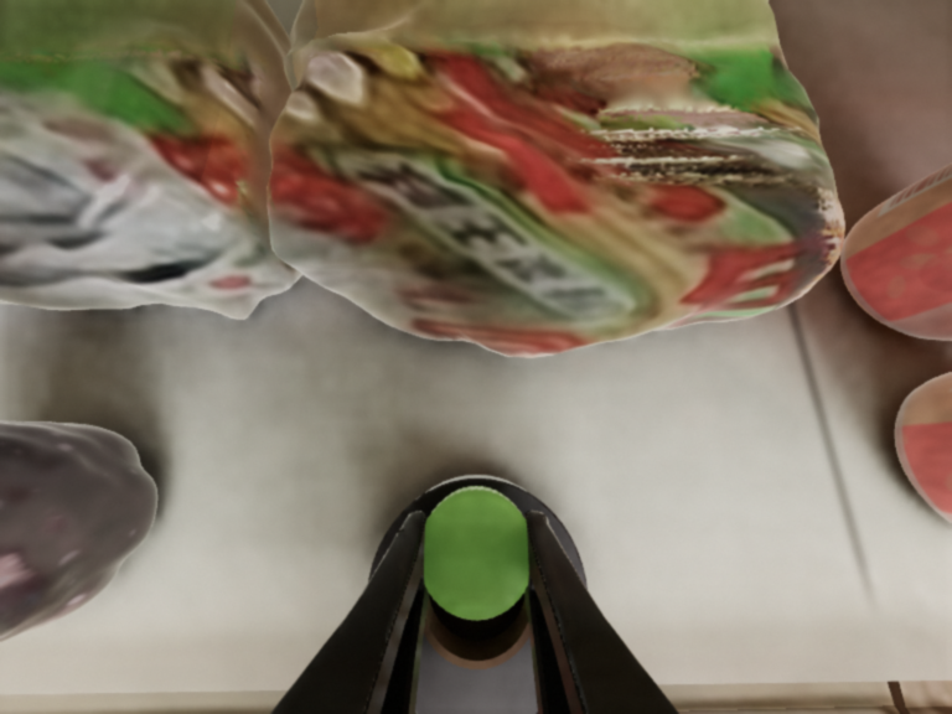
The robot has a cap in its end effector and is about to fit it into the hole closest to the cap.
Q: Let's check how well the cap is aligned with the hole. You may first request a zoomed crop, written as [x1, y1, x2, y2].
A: [260, 350, 620, 710]
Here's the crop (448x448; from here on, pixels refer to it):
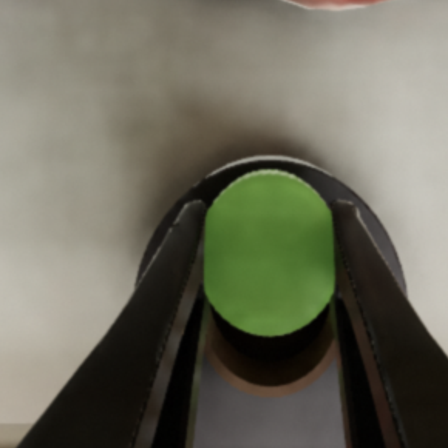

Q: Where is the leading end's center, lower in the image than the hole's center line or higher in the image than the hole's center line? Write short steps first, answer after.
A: Leading end at (269, 235), hole at (270, 305)
Gap along the axis ≈ 4.7 mm
Pushed straight in, it lands at (268, 231)
Its miss has a component of 74.5 px toward the top of the picture
Scale that way ≈ 4.62 px/mm
Offset = 74.5 / 4.62 = 16.1 mm
Final answer: higher

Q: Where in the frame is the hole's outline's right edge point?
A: (338, 305)

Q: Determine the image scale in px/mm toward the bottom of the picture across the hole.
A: 4.8

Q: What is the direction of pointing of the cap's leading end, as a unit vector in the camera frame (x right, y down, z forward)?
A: [0.00, 0.32, 0.95]

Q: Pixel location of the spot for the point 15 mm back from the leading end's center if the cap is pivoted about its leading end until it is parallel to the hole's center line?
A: (269, 252)

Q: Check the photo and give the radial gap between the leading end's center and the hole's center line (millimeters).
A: 16.1 mm

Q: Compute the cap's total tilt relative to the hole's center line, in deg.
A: 3 deg
